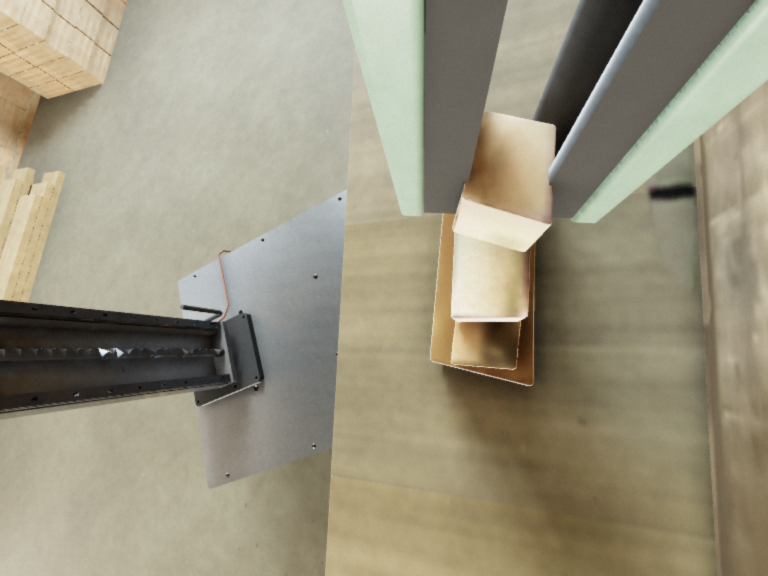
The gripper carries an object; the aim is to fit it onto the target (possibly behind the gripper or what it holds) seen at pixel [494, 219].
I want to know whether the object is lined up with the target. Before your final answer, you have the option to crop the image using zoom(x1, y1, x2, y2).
zoom(330, 0, 720, 390)
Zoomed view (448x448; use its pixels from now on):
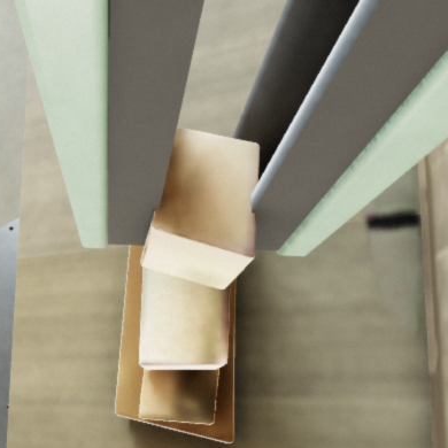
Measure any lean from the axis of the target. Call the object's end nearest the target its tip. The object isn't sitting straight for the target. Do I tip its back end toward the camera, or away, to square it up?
Toward
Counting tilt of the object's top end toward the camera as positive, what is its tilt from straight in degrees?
-8°
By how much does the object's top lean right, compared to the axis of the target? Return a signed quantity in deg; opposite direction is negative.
10
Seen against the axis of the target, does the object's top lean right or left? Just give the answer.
right
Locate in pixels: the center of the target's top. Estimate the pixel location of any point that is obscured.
(189, 252)
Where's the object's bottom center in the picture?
(190, 232)
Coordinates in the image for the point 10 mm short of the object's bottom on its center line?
(204, 195)
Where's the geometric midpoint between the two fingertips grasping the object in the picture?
(193, 188)
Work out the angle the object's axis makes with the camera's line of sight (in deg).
35
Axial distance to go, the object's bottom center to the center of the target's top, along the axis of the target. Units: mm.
8.7 mm
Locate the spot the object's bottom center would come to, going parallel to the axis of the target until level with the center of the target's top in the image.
(188, 251)
